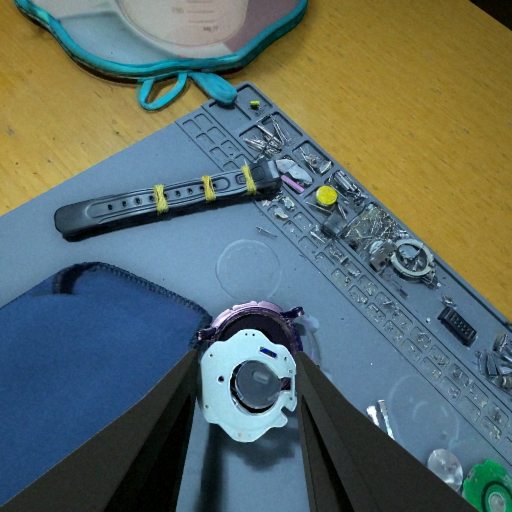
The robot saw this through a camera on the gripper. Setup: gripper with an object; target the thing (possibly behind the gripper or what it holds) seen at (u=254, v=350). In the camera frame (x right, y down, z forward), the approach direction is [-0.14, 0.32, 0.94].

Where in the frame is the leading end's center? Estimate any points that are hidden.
(247, 381)
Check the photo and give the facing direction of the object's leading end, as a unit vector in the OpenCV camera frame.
[0.01, 0.29, 0.96]
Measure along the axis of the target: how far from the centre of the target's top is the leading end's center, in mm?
Hard to tell when looking along the axis: probably 30 to 46 mm. A side view would settle it.
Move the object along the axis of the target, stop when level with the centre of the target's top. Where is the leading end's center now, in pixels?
(240, 374)
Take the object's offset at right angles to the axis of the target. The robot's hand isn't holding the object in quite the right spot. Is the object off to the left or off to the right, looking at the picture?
It's off to the left.
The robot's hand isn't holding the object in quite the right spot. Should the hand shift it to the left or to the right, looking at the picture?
It should shift it to the right.
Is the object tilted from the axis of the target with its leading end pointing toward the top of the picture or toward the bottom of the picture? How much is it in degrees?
Up, 2 degrees
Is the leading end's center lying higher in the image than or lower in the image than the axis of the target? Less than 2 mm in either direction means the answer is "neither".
Lower
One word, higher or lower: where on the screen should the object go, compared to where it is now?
higher
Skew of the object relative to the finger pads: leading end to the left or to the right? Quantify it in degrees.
Can't tell exactly from this view: probably between 8 degrees left and 20 degrees right. A closer look or another angle would help.
